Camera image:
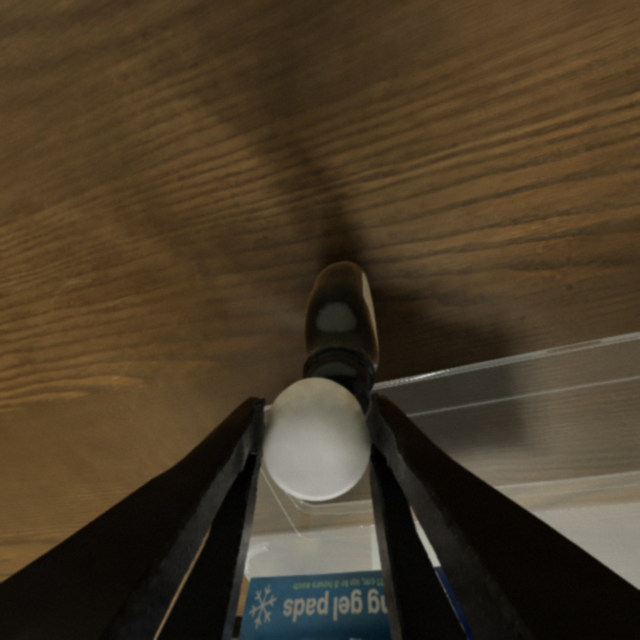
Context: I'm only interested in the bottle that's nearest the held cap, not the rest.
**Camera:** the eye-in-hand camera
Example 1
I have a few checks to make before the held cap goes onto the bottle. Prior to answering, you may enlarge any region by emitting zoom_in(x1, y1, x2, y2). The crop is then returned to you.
zoom_in(200, 300, 410, 510)
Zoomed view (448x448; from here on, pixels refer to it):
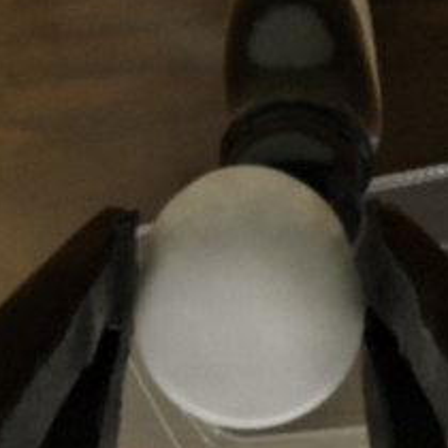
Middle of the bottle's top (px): (289, 216)
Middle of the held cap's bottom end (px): (246, 256)
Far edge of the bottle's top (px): (281, 270)
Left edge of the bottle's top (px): (218, 205)
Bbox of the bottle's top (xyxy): [218, 157, 362, 270]
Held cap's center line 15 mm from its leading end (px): (248, 298)
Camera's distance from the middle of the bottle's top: 11.5 cm
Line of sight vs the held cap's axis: 20°
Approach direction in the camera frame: [0.12, -0.42, 0.90]
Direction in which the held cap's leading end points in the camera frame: [-0.03, -0.04, 1.00]
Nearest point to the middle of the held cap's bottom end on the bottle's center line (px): (284, 259)
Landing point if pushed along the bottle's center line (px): (254, 213)

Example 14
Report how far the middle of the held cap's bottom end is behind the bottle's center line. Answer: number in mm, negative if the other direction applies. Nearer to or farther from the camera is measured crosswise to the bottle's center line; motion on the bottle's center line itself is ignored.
0.7

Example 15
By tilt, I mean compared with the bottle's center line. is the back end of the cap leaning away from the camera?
no

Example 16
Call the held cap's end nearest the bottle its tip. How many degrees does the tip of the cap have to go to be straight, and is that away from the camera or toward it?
24°, toward the camera
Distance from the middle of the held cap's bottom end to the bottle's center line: 5.9 mm
